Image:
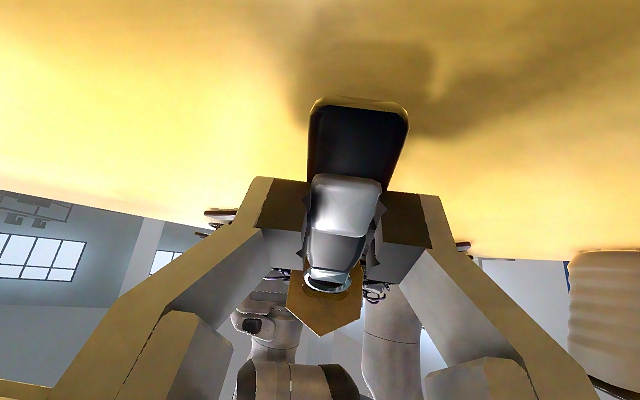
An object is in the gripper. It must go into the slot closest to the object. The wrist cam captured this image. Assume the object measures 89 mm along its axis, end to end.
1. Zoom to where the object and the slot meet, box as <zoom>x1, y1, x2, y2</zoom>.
<zoom>210, 90, 520, 400</zoom>
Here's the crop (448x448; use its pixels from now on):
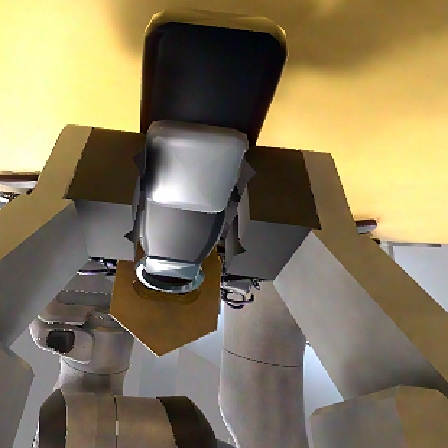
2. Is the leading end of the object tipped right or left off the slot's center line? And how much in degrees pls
5° left
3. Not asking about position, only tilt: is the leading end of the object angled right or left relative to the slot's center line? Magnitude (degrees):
5° left
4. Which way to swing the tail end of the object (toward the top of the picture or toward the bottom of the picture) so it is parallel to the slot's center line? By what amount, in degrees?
26° down
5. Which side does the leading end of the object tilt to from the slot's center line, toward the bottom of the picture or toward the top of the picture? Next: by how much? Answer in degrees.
26° down
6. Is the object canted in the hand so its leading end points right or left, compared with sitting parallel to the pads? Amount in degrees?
1° left
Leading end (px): [166, 289]
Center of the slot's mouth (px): [166, 288]
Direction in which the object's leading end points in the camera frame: [-0.06, 0.68, 0.73]
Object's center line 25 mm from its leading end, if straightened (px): [165, 298]
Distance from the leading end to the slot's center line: 0.1 mm
